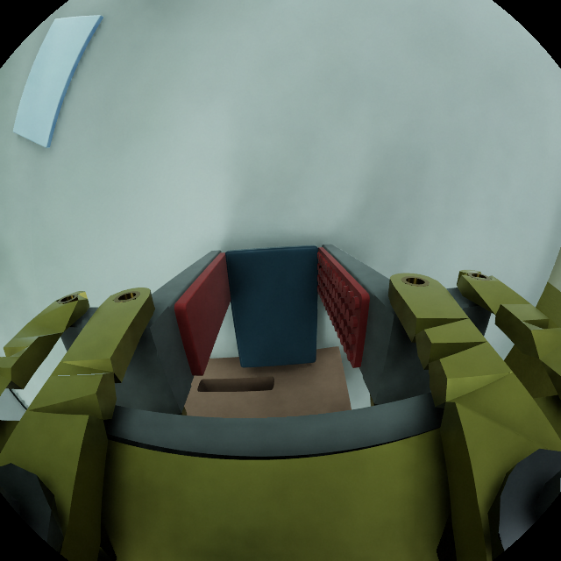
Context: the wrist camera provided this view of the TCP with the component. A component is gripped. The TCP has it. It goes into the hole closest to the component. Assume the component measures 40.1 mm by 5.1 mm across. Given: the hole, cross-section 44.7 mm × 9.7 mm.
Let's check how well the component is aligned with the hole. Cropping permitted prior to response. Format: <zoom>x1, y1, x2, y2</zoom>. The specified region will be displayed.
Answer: <zoom>140, 170, 390, 420</zoom>
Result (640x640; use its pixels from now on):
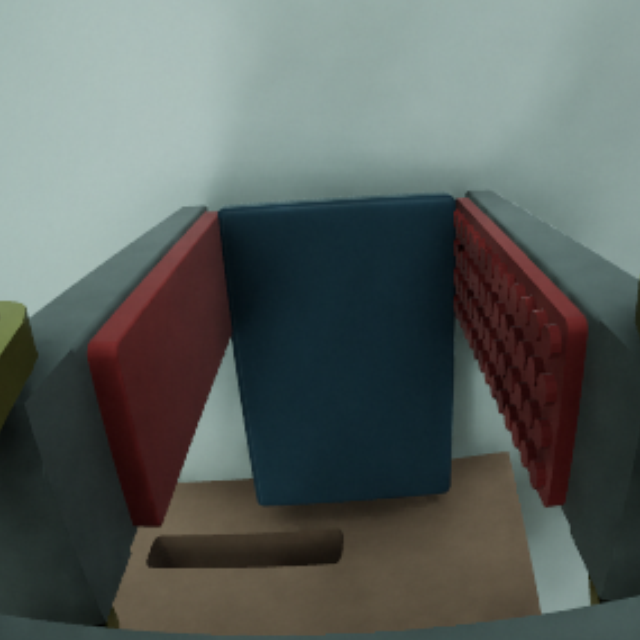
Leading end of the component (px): (354, 496)
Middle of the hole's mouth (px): (241, 550)
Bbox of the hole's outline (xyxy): [143, 527, 344, 567]
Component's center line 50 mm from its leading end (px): (339, 268)
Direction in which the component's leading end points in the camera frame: [0.05, 0.94, 0.34]
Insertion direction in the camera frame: [0.18, 0.88, 0.45]
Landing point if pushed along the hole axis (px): (359, 516)

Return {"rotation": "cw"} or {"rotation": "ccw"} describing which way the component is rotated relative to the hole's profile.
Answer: {"rotation": "ccw"}

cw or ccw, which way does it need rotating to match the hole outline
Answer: cw

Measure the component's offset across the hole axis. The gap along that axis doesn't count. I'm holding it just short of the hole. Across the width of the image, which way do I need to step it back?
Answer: To the left.

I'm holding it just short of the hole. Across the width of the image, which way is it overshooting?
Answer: To the right.

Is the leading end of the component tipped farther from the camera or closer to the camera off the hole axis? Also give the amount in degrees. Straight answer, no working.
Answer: Closer, 4 degrees

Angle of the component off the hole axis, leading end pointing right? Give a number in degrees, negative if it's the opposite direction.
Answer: -10
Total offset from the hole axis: 26.7 mm
